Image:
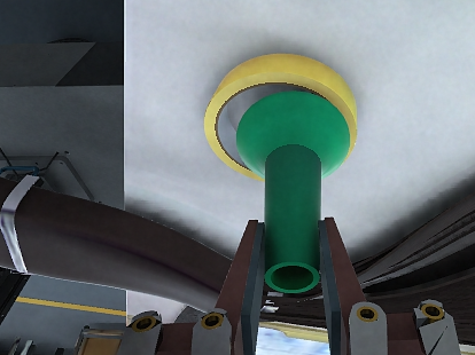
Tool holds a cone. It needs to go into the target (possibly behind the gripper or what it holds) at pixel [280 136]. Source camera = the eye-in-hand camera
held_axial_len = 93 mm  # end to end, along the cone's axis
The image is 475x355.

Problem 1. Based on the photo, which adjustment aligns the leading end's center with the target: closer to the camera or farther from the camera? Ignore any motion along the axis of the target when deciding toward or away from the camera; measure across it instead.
Farther
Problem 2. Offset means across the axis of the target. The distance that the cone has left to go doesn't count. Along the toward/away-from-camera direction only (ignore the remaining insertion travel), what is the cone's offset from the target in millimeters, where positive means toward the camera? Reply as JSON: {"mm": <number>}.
{"mm": 4}
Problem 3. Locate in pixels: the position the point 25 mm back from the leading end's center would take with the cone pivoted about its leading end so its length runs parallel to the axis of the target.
x=291, y=170
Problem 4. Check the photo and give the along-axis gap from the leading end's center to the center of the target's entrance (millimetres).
8
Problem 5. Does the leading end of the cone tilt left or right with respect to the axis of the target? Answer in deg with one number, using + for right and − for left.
-1
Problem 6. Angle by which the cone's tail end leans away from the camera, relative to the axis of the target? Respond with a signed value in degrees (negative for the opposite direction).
-5
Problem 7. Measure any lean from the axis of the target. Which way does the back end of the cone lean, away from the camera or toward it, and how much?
Toward the camera, 5 degrees.
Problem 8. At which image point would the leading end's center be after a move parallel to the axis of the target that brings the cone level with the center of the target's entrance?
x=293, y=132
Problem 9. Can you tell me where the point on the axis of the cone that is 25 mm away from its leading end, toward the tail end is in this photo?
x=292, y=167
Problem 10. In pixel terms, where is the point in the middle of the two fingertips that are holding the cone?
x=291, y=241
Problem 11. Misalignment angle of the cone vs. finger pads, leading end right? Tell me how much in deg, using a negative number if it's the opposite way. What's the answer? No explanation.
1
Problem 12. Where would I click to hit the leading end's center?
x=293, y=141
